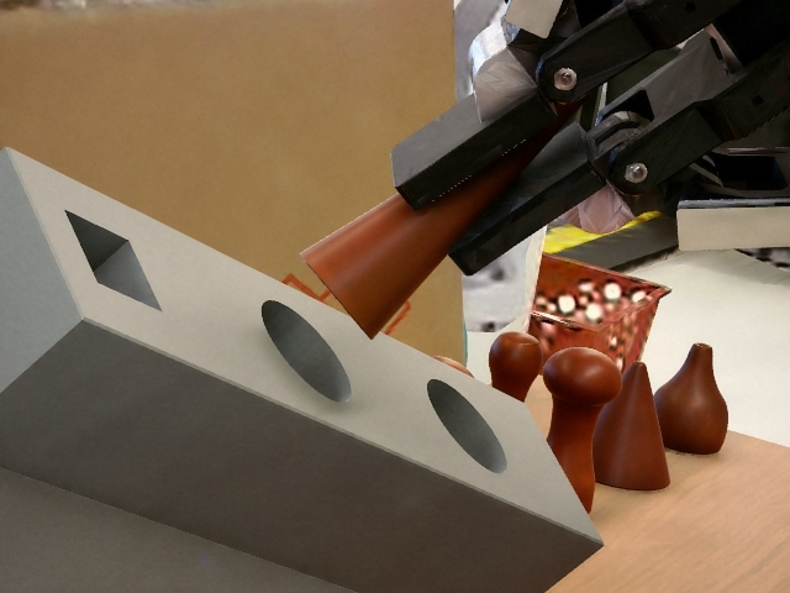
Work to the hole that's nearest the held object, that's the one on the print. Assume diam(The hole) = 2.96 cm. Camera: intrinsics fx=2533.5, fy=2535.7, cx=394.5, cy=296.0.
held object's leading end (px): (334, 297)
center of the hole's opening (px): (306, 351)
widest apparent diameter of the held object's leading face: 113 px
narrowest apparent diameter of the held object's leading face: 1 px
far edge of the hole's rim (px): (322, 337)
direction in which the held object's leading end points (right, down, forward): [-0.77, 0.64, -0.02]
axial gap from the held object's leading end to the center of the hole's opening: 0.0195 m
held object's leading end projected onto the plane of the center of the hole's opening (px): (271, 351)
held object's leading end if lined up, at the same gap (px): (368, 298)
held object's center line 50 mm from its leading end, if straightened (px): (504, 152)
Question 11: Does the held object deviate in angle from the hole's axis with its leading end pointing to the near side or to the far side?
near side
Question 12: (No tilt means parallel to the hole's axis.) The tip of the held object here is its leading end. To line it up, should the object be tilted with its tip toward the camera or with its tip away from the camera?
Tilt it 18° with its tip away from the camera.
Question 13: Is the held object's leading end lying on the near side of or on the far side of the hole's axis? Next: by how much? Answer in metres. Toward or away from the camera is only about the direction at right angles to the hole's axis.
near side, 0.0183 m
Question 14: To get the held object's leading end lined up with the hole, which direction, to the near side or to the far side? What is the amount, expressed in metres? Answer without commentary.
far side, 0.0183 m
